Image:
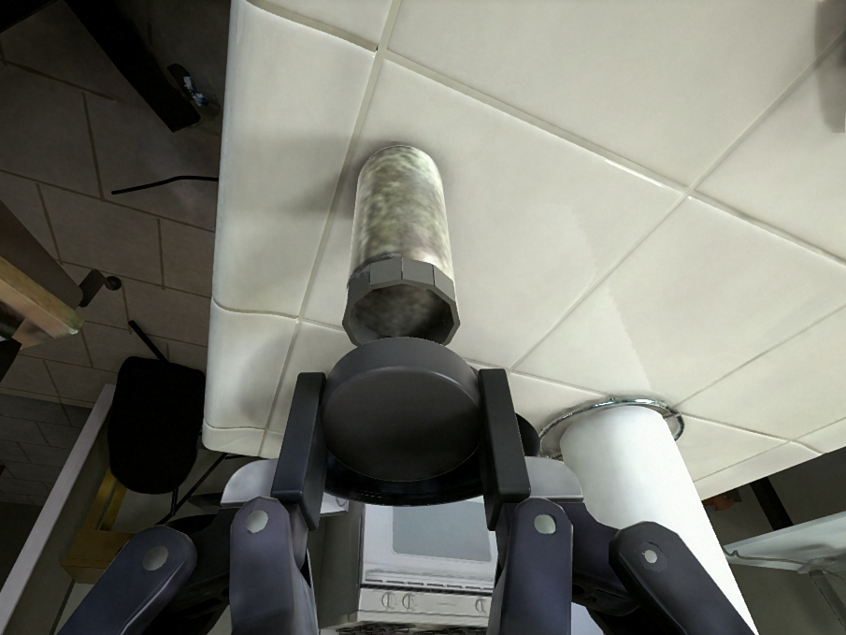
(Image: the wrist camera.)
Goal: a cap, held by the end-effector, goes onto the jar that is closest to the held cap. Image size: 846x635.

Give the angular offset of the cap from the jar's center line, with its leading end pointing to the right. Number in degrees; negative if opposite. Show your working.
Leading end at (401, 399)
10 mm back along its center line: (401, 424)
If it were straight, that would be at (402, 429)
The difference has a component of 0.3 px to the left
At about 3.6 px/mm, that's 0.3 / 3.6 = 0.1 mm
Its back end leans asin(0.1 / 10) = 1° that way, so its leading end points to the right
Answer: 1
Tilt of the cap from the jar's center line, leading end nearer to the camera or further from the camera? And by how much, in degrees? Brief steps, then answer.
Leading end at (401, 399)
10 mm back along its center line: (401, 424)
If it were straight, that would be at (402, 429)
The difference has a component of 4.1 px nearer to the camera
At about 1.77 px/mm, that's 4.1 / 1.77 = 2.3 mm
Its back end leans asin(2.3 / 10) = 13° that way, so its leading end points further from the camera
Answer: 13° further
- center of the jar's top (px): (401, 324)
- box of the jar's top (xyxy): [342, 279, 460, 360]
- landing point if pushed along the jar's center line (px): (401, 324)
